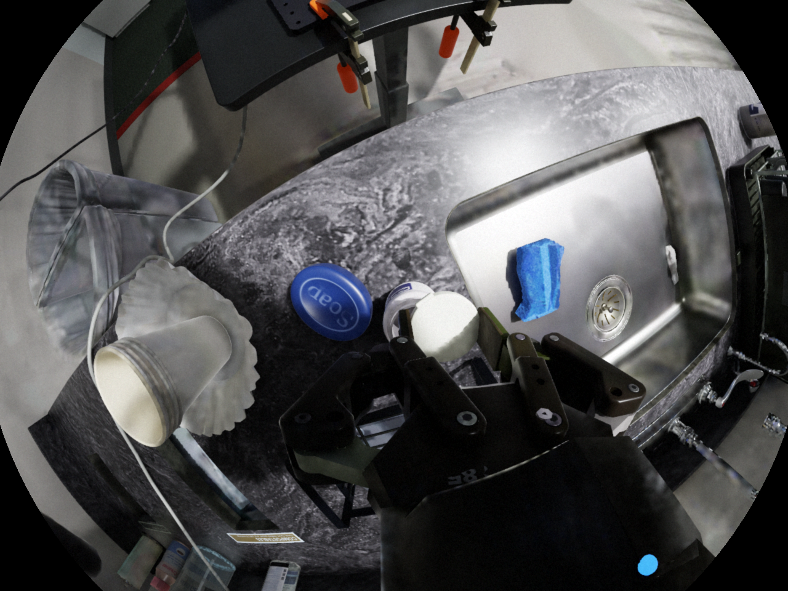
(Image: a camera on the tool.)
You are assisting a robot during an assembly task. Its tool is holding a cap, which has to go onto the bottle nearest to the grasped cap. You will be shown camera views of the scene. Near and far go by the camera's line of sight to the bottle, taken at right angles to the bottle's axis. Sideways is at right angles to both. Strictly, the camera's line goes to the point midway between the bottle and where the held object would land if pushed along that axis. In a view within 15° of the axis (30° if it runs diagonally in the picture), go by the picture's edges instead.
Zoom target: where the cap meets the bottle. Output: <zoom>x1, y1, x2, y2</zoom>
<zoom>320, 220, 510, 410</zoom>
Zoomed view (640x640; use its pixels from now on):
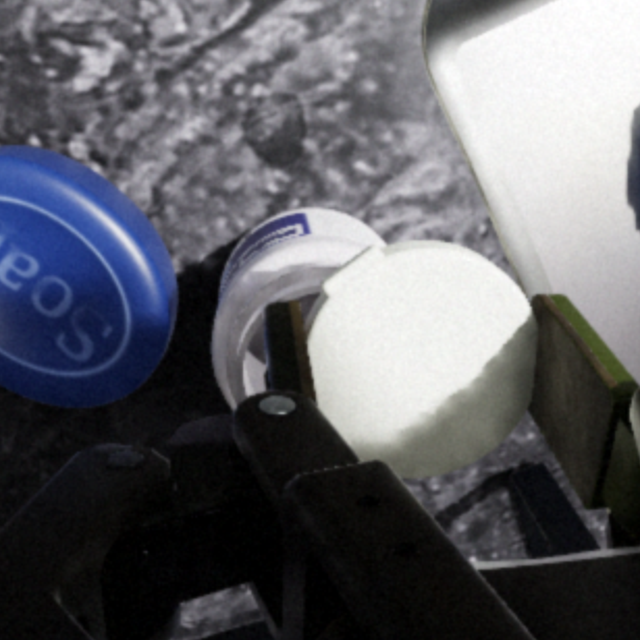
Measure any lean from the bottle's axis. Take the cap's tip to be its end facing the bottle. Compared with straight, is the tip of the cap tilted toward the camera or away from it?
The tip is tilted 3° toward the camera.
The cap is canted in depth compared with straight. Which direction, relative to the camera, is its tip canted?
Toward the camera
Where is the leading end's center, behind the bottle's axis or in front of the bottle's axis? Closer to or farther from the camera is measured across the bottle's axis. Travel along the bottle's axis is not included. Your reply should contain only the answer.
in front
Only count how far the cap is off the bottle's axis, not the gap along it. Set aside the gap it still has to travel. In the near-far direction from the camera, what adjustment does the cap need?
Move it farther from the camera.
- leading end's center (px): (416, 355)
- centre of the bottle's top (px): (326, 373)
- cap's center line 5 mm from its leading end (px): (422, 364)
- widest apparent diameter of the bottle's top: 183 px
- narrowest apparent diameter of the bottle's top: 170 px
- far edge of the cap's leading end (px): (449, 453)
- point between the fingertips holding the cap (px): (416, 346)
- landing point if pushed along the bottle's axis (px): (400, 324)
